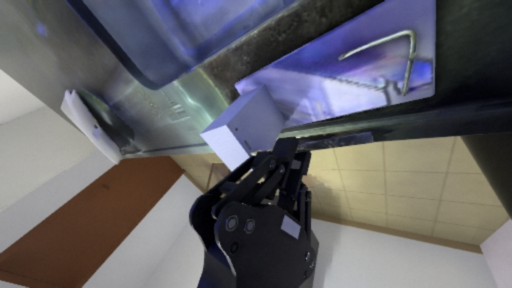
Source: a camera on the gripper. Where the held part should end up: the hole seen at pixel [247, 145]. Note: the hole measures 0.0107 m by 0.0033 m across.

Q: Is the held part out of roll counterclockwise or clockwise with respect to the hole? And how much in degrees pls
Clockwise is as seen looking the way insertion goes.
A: Can't tell exactly from this view: probably between 3° counterclockwise and 39° counterclockwise. I'd look again from closer, or from another side.
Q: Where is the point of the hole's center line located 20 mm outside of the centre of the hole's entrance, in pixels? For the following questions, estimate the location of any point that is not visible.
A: (264, 141)
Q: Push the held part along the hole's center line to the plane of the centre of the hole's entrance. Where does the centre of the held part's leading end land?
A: (252, 155)
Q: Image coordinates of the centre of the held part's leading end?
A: (252, 155)
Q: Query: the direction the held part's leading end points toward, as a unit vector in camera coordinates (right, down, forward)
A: [-0.74, 0.15, 0.65]
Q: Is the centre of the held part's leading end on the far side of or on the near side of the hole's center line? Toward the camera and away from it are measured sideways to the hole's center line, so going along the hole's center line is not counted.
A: far side
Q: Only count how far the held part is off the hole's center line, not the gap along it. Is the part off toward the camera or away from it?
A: away
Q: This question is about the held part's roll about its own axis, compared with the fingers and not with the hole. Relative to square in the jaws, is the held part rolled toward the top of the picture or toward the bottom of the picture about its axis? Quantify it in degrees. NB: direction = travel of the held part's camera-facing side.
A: Can't tell exactly from this view: somewhere between 17° up and 19° down. I'd look again from closer, or from another side.
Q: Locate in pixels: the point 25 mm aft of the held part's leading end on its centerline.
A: (274, 151)
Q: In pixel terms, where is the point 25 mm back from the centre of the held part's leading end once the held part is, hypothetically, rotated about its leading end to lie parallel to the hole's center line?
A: (274, 152)
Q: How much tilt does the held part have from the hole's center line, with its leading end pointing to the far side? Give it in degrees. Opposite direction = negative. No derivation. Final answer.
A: 0
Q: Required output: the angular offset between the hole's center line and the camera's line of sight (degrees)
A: 47
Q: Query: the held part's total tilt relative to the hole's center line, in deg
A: 1
